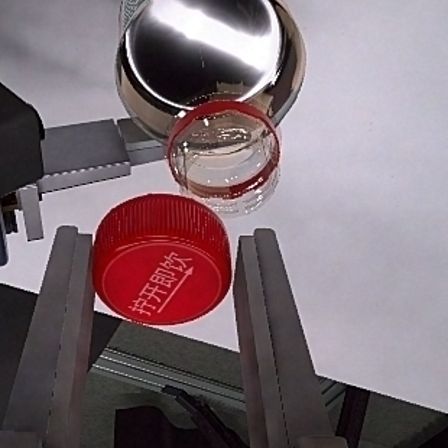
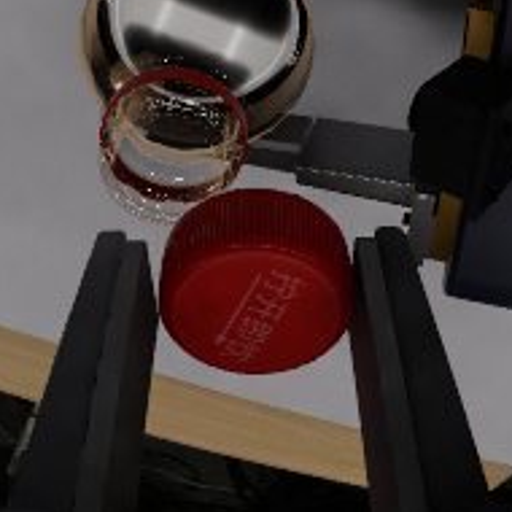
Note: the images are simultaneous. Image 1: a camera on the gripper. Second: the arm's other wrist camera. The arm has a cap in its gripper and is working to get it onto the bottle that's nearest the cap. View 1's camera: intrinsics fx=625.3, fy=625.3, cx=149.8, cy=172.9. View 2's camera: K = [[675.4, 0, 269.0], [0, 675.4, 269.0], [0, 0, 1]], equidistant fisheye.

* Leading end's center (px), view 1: x=161, y=242
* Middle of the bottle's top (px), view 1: x=228, y=182
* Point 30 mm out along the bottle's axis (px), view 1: x=242, y=269
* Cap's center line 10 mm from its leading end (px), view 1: x=161, y=276
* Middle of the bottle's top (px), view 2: x=165, y=174
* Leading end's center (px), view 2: x=256, y=261
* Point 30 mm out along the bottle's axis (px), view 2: x=142, y=285
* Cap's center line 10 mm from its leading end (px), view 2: x=256, y=305
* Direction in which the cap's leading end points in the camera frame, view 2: [-0.01, -0.67, 0.75]
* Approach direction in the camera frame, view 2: [0.00, -0.67, 0.74]
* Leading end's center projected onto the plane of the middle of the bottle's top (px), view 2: x=258, y=179
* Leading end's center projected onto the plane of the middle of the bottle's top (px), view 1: x=159, y=178
